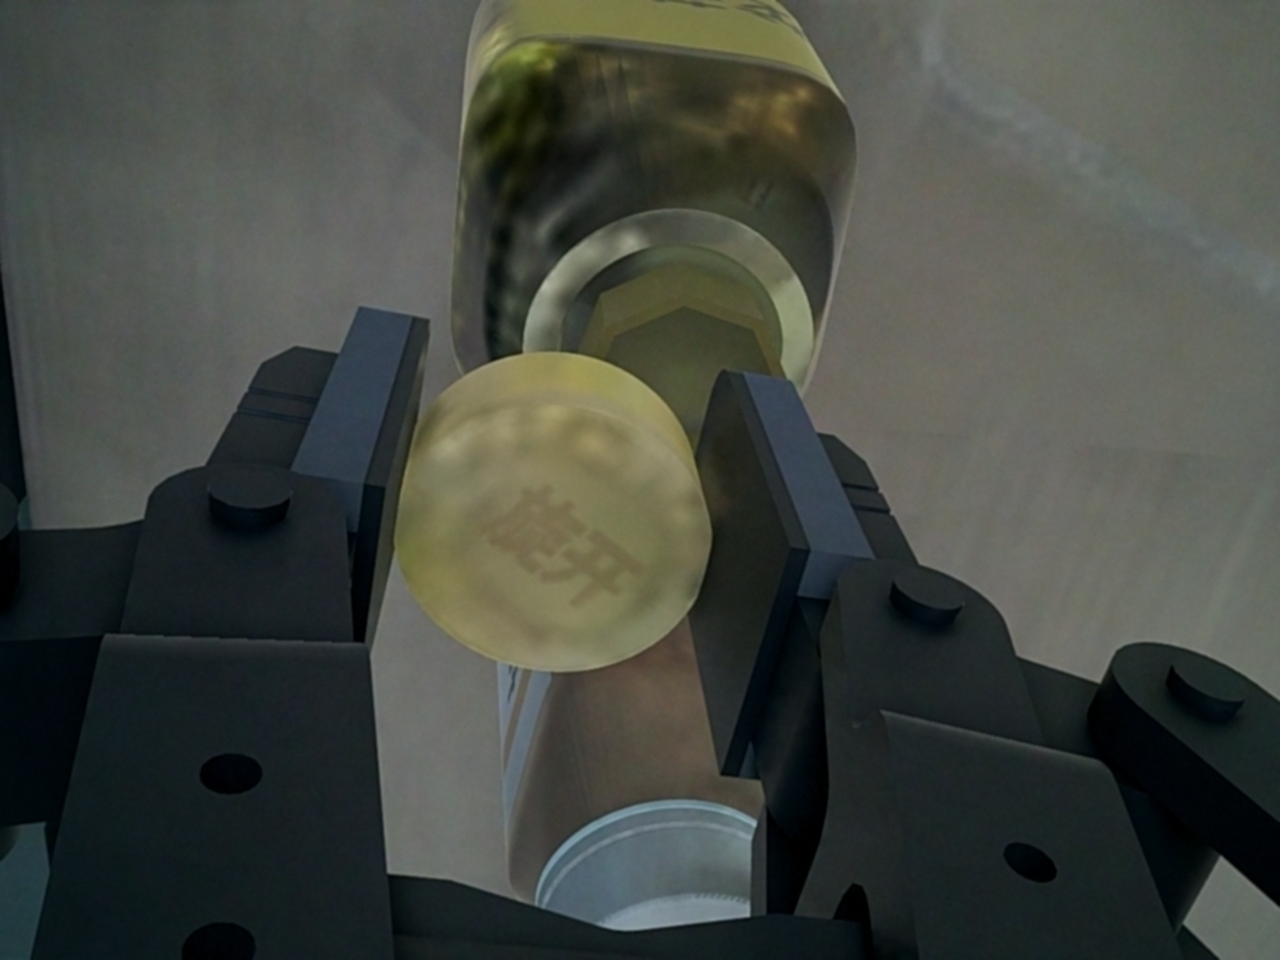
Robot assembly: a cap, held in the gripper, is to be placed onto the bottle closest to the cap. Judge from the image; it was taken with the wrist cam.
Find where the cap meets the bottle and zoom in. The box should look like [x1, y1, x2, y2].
[160, 110, 940, 890]
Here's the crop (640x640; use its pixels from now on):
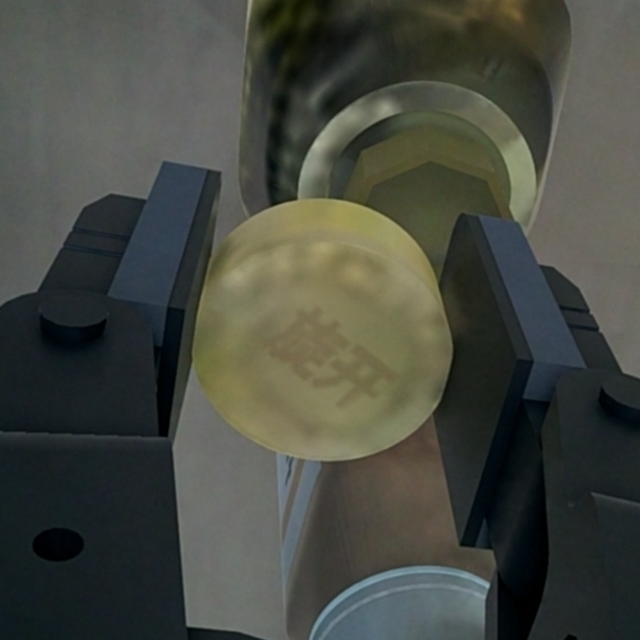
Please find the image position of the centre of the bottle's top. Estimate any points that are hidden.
[430, 235]
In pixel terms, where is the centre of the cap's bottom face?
[319, 304]
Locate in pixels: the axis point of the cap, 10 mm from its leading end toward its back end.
[318, 344]
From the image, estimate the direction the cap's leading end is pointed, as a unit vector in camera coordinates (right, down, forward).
[-0.05, -0.46, 0.88]
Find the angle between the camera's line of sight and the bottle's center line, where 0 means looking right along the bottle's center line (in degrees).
26°
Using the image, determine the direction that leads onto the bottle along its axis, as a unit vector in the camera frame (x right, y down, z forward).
[-0.07, -0.49, 0.87]
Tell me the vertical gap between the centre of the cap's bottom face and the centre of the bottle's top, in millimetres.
17.0 mm
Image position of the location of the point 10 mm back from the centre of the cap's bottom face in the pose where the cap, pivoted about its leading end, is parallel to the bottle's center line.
[320, 346]
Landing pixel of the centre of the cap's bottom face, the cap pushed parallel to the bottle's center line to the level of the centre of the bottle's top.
[318, 244]
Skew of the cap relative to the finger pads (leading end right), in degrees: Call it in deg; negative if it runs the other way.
1
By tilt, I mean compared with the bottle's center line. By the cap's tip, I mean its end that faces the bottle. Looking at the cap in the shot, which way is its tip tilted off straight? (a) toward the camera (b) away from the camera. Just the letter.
b
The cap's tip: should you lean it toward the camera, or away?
toward
